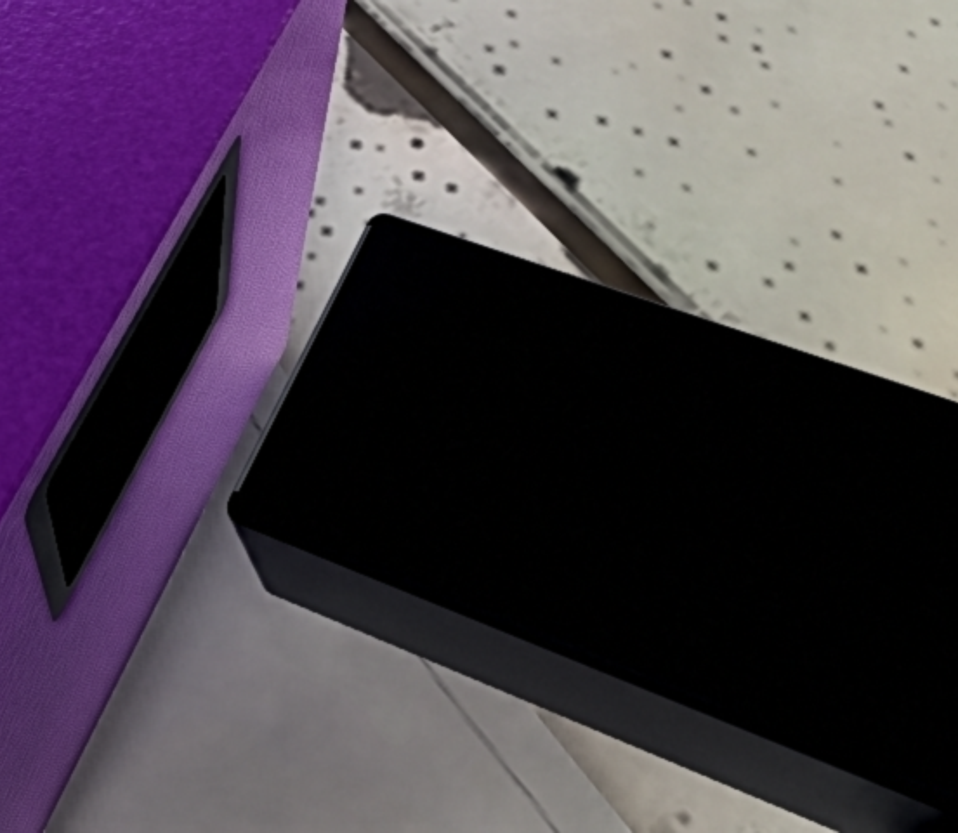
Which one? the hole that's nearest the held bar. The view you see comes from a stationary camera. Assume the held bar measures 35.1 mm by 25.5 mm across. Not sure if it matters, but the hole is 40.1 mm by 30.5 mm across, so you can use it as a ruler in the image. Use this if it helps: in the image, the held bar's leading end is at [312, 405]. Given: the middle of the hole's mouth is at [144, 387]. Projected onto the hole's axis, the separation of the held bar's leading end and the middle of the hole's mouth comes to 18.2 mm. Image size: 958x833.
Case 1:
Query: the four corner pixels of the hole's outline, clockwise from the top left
[226, 168], [216, 313], [67, 591], [44, 489]
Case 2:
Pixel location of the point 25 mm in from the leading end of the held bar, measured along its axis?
[542, 491]
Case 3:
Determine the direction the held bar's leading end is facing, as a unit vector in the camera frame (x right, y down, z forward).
[-0.91, -0.34, 0.24]
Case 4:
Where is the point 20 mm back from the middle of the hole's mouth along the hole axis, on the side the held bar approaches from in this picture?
[313, 459]
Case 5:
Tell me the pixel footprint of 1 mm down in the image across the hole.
9.2
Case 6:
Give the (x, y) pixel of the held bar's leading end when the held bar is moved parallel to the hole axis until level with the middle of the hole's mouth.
[153, 337]
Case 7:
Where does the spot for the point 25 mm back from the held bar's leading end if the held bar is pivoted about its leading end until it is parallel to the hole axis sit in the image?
[537, 500]
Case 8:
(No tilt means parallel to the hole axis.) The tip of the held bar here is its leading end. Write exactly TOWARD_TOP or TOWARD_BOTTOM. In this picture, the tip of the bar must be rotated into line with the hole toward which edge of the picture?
TOWARD_TOP
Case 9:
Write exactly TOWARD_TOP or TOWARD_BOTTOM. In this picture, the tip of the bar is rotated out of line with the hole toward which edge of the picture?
TOWARD_BOTTOM
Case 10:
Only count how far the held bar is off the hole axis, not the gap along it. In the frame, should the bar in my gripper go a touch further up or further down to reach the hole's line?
down
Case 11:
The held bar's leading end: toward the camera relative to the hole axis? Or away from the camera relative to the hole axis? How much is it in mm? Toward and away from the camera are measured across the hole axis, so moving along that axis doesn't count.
5.7 mm toward
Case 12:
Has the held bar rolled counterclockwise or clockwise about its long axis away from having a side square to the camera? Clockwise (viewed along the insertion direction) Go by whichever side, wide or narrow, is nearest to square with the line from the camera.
Clockwise
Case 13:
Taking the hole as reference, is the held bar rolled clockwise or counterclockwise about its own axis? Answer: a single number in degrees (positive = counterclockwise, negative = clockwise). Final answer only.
6
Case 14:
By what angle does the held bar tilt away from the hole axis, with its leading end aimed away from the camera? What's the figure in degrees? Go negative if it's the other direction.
10
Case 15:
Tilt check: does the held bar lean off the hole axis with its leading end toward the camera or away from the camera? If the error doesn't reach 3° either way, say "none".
Away
